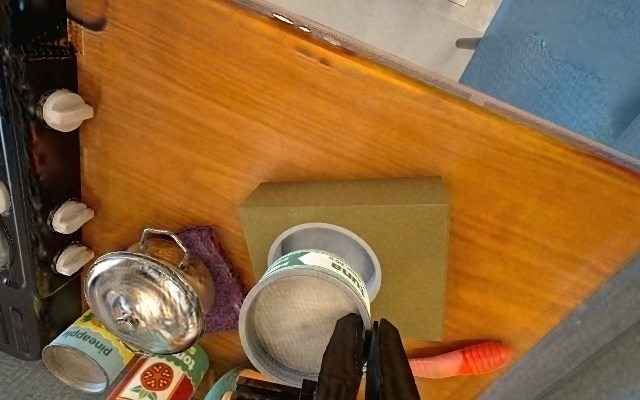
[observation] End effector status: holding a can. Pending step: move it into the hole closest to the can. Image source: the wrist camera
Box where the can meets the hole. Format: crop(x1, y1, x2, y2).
crop(210, 180, 430, 400)
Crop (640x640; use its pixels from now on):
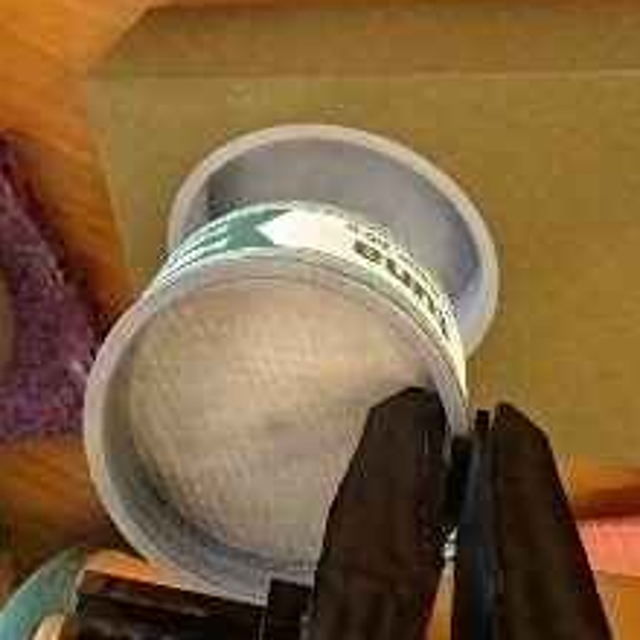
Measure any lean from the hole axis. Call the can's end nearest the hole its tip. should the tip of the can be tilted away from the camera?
no
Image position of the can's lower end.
(300, 353)
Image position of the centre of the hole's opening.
(328, 271)
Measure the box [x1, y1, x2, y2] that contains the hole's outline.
[182, 137, 483, 387]
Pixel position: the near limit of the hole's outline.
(367, 146)
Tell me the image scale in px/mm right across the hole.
4.5
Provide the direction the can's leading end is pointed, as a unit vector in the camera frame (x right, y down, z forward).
[0.13, -0.18, 0.97]
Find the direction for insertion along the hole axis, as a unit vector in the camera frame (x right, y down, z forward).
[0.20, -0.44, 0.88]
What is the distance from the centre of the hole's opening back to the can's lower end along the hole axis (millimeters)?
25.9 mm
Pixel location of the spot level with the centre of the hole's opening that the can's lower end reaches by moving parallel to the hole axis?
(326, 270)
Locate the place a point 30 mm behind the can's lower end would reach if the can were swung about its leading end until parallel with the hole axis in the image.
(260, 479)
